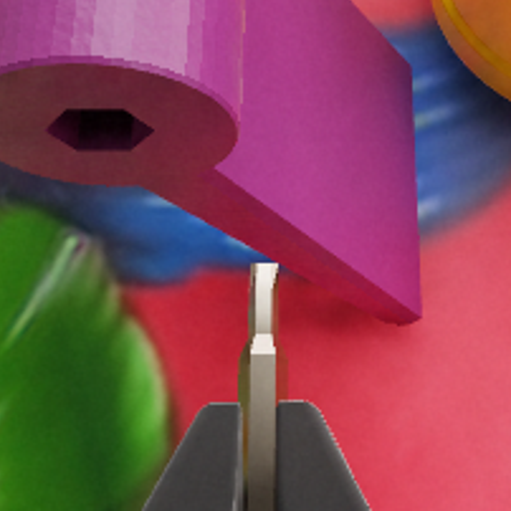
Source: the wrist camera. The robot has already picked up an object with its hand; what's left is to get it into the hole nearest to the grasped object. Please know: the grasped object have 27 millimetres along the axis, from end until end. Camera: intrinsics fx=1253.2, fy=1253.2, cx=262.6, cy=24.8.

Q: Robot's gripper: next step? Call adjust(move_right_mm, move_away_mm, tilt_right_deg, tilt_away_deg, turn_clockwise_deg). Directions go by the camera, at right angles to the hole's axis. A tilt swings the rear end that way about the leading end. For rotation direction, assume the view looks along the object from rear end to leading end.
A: adjust(-16.3, -5.3, -1, -1, 0)
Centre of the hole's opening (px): (99,130)
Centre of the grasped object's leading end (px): (264,264)
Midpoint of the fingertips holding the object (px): (259,457)
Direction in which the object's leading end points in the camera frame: [0.01, -0.87, 0.49]
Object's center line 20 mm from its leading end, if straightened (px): (258,485)
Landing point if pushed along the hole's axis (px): (266,163)
